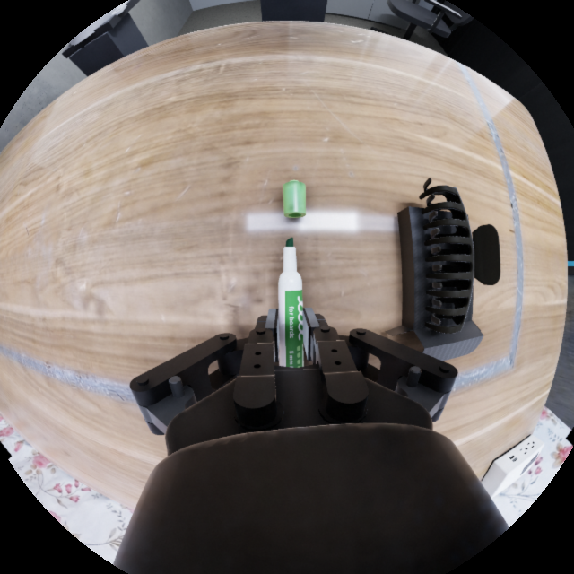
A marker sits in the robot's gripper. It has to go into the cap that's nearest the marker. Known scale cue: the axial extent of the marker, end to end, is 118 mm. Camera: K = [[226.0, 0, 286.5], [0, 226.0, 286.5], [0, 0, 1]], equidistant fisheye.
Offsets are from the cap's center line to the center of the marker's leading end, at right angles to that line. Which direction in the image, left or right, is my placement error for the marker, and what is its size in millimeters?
Left, 3.4 mm
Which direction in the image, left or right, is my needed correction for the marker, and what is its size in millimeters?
Right, 3.4 mm
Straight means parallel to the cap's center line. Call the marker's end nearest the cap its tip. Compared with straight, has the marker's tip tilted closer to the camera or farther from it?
Closer to the camera.
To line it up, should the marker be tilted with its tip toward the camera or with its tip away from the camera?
Tilt it 3° with its tip away from the camera.
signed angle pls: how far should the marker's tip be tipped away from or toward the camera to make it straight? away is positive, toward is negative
+3°
